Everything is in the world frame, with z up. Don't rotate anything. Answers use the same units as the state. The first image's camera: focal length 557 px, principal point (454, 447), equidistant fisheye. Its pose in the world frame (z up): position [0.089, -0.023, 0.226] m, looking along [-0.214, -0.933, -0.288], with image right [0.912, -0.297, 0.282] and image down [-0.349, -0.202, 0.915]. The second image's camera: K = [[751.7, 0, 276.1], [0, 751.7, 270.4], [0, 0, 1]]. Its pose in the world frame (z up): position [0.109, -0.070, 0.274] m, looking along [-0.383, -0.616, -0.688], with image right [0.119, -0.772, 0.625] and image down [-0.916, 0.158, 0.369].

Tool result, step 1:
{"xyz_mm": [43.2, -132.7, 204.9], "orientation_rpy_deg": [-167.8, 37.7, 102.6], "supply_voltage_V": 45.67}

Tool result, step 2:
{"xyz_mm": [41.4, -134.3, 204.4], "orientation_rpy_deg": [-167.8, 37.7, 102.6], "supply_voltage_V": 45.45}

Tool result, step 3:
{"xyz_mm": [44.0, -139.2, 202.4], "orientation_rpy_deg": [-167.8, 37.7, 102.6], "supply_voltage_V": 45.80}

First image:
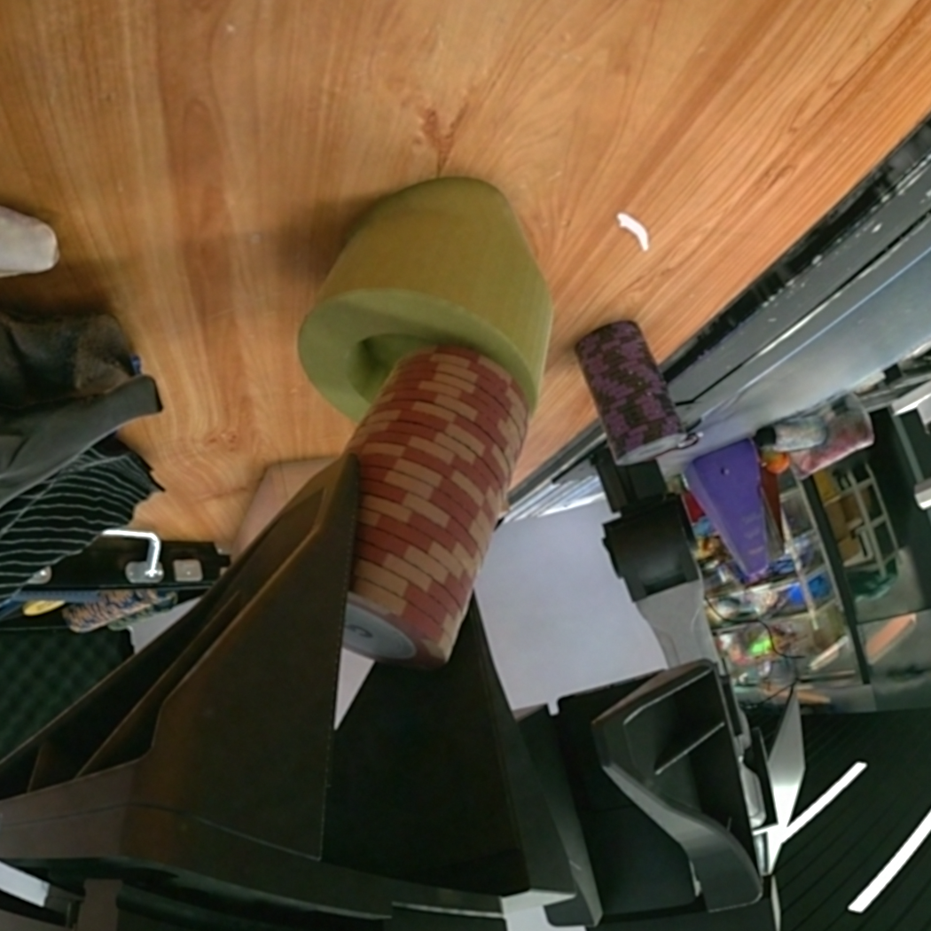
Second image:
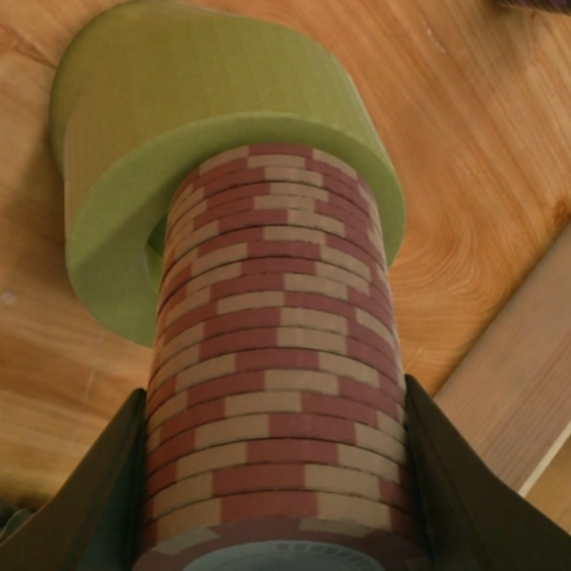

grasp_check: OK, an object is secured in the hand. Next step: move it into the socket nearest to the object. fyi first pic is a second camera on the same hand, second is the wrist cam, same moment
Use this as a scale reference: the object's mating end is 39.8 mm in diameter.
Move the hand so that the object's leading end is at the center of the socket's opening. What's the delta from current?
[-11.3, -3.3, -12.1]
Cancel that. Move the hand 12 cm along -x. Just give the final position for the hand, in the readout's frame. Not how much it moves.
[-76.0, -139.2, 202.4]
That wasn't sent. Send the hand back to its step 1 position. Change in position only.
[-0.8, 6.5, 2.5]
